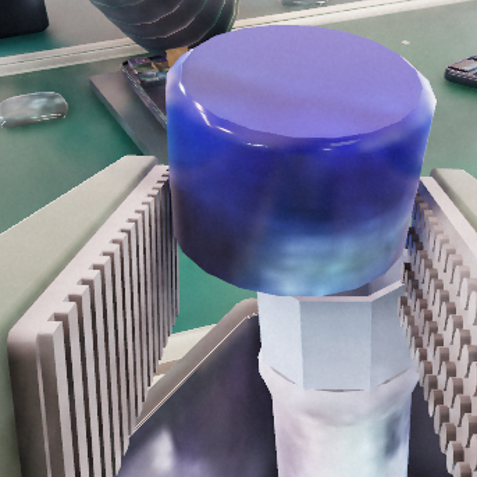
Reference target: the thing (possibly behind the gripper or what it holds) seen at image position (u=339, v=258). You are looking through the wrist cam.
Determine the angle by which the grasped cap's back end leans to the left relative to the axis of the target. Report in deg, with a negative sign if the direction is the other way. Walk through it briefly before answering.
Lower end at (289, 220)
20 mm back along its center line: (301, 88)
If it were straight, that would be at (282, 79)
The difference has a component of 18.9 px to the right
At about 7.79 px/mm, that's 18.9 / 7.79 = 2.4 mm
Its back end leans asin(2.4 / 20) = 7° that way, so its lower end points to the left
Final answer: -7

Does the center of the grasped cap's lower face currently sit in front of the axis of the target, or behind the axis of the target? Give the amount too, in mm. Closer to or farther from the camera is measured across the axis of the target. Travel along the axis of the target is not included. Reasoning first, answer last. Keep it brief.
Lower end at (289, 220), target at (339, 258)
Gap along the axis ≈ 13.9 mm
Pushed straight on, it lands at (294, 302)
Its miss has a component of 41.7 px toward the viewer
Scale that way ≈ 3.17 px/mm
Offset = 41.7 / 3.17 = 13.2 mm
Final answer: in front, 13.2 mm

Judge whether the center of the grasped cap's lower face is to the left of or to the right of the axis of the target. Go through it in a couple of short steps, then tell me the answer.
Lower end at (289, 220), target at (339, 258)
Gap along the axis ≈ 13.9 mm
Pushed straight on, it lands at (294, 302)
Its miss has a component of 46.5 px to the left
Scale that way ≈ 6.2 px/mm
Offset = 46.5 / 6.2 = 7.5 mm
Final answer: left

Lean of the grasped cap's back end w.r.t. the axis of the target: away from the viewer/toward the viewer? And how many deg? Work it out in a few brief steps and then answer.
If it were straight, the grasped cap would be seen about 64° from end-on
It's seen about 55° from end-on
Its back end leans 64 - 55 = 9° toward the viewer, so its lower end points away from the viewer
Final answer: toward, 9°

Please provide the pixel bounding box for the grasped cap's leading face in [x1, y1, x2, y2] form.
[171, 157, 406, 296]

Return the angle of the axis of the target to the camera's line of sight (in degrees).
61°

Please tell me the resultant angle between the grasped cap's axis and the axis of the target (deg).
11°

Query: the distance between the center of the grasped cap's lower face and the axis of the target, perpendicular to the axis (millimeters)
15.2 mm
